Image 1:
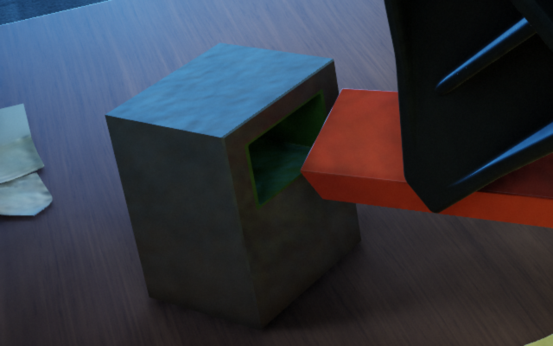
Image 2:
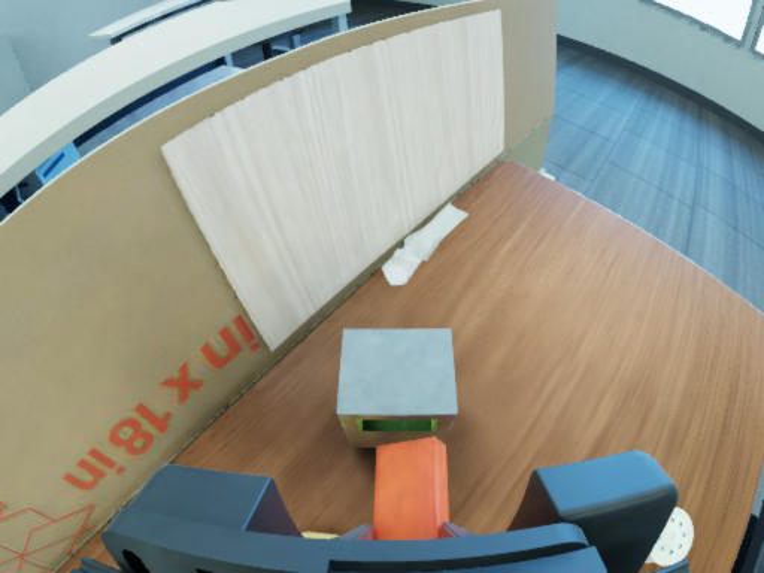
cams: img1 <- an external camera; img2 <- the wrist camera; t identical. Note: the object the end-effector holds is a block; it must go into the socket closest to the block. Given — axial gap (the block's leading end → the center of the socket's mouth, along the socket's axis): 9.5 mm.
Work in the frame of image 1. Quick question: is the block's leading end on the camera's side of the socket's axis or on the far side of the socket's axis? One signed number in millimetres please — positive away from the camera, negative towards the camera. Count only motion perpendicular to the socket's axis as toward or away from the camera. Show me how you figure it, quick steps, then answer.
Image 1: leading end at (331,143), socket at (290,148)
Image 2: leading end at (411,445), socket at (396,425)
Let g be the gap along the axis, d the offset away from image 1's camera, and s the offset downward in image 1
s ≈ -3.5 mm
In image 1 it looks 10.8 mm out along the axis: 0.81 g + 0.59 d = 10.8
In image 2 it looks 6.4 mm across the axis (right is positive): 0.84 d - 0.54 s = 6.4
Solving: g = 9.4 mm, d = 5.4 mm
So: +5.4
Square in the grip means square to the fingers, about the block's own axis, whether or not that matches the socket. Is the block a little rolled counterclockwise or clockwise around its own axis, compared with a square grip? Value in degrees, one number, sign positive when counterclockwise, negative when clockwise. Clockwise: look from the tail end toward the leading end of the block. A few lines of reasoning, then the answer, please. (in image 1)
Across its leading end, its midline runs from (310,185) to (352,102)
Square in the fingers, that would run from (301,168) to (360,119)
So it's rolled about 26° counterclockwise
So: +26
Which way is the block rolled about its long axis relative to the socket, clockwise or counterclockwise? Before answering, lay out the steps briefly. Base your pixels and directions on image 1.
Across its leading end, its midline runs from (310,185) to (352,102)
Matched to the socket, that would run from (301,166) to (360,121)
So it's rolled about 28° counterclockwise
So: Counterclockwise
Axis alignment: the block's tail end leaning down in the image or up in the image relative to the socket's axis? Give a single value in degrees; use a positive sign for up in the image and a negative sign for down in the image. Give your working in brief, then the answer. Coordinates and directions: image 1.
Leading end at (331,143)
50 mm back along its center line: (491,158)
If it were straight, that would be at (494,173)
The difference has a component of 14.7 px up in the image
At about 4.02 px/mm, that's 14.7 / 4.02 = 3.7 mm
Its tail end leans asin(3.7 / 50) = 4° that way, so its leading end points down in the image
So: +4
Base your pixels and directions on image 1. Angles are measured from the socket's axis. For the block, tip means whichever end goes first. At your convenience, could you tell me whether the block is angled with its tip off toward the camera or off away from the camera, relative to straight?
Away
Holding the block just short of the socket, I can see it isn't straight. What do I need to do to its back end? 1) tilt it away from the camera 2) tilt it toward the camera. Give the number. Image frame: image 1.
1
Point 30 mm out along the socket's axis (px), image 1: (382,166)
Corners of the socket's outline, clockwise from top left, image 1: (247,145), (320,92), (329,151), (259,206)
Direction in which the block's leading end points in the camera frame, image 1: [-0.76, -0.09, 0.64]
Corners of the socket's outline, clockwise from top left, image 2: (358,419), (435,419), (431,430), (362,430)
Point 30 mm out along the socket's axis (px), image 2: (396,490)
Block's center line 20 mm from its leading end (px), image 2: (411,488)
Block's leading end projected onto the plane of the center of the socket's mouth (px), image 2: (411,425)
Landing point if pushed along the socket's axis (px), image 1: (303,138)
